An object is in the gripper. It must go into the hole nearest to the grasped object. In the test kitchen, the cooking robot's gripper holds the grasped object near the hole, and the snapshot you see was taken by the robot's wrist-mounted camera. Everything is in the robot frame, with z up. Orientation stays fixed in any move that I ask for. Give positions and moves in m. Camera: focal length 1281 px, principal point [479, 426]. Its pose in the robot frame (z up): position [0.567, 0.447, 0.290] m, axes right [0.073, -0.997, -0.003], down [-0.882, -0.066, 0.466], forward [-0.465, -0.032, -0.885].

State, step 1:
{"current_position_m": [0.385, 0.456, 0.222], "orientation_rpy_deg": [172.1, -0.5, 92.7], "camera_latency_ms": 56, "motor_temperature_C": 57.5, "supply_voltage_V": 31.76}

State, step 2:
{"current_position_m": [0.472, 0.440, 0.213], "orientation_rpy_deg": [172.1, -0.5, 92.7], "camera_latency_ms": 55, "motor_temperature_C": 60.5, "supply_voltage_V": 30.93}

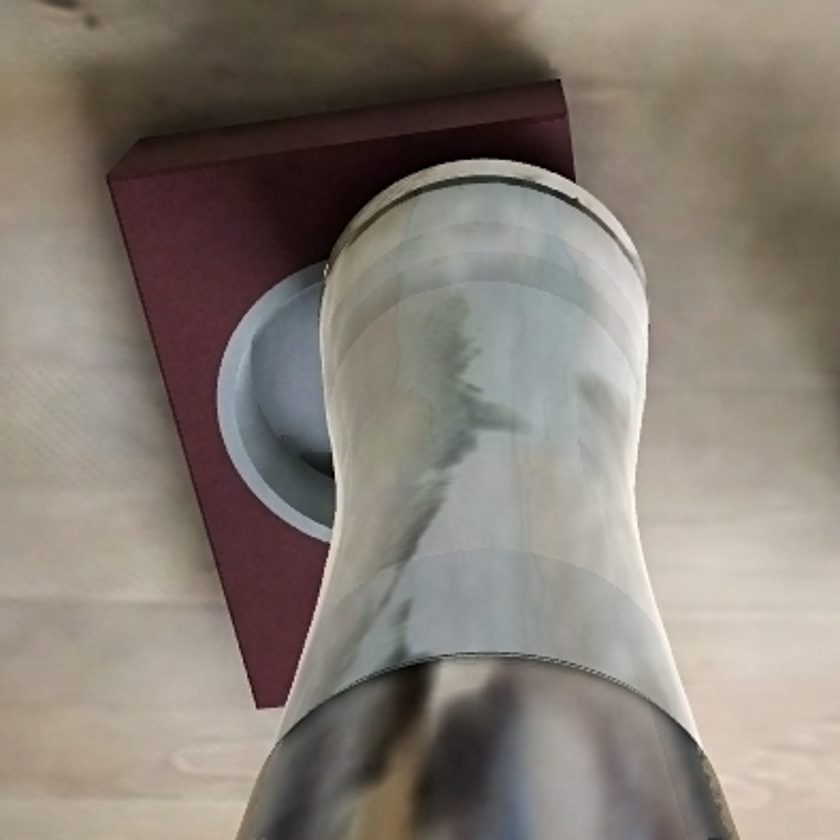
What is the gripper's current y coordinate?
0.440
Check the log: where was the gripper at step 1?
[0.385, 0.456, 0.222]
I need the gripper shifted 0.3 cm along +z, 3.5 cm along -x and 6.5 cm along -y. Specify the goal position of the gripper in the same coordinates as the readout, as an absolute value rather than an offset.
[0.437, 0.375, 0.216]
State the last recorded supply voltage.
30.93 V
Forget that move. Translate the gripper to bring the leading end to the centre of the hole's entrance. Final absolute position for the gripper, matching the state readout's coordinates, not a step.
[0.443, 0.458, 0.200]
